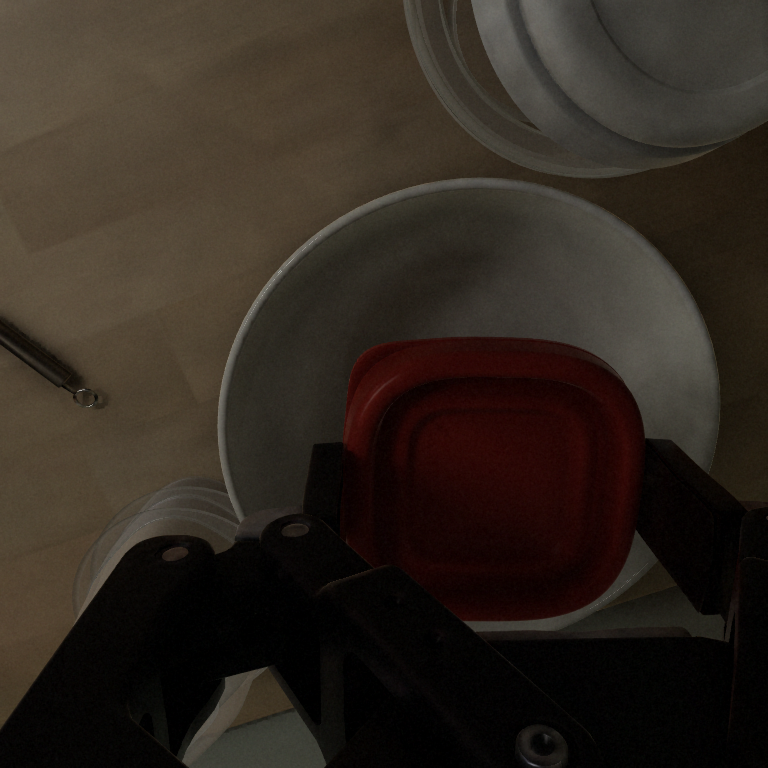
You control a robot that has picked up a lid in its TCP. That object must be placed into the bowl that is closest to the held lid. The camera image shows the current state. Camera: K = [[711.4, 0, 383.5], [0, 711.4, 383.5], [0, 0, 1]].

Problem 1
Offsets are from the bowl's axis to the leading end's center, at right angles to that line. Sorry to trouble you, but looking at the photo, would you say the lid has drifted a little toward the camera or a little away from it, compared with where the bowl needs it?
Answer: toward
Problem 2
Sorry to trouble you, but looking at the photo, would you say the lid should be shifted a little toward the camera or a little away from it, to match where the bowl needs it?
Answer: away
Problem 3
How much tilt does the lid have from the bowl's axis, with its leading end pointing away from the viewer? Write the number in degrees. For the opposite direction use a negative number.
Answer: -1
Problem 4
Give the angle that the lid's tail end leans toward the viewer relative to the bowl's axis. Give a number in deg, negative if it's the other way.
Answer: -1
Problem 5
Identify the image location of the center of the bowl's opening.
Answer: [469, 440]
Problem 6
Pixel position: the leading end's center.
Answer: [481, 471]
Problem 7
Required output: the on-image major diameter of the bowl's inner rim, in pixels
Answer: 486
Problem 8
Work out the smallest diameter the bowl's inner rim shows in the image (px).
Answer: 448
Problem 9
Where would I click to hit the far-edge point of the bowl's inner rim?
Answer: [537, 635]
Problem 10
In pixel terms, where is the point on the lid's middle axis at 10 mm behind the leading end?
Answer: [489, 490]
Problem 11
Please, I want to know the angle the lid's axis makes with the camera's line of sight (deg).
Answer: 27
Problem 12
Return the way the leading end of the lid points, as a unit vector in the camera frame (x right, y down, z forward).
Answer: [-0.03, -0.31, 0.95]
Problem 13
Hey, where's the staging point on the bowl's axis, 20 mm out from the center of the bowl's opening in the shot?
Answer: [479, 469]
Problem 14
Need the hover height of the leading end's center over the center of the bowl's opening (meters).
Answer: 0.0369
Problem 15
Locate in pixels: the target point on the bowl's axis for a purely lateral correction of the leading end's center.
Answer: [489, 497]
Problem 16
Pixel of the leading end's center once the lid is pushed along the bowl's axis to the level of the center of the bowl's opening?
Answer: [463, 418]
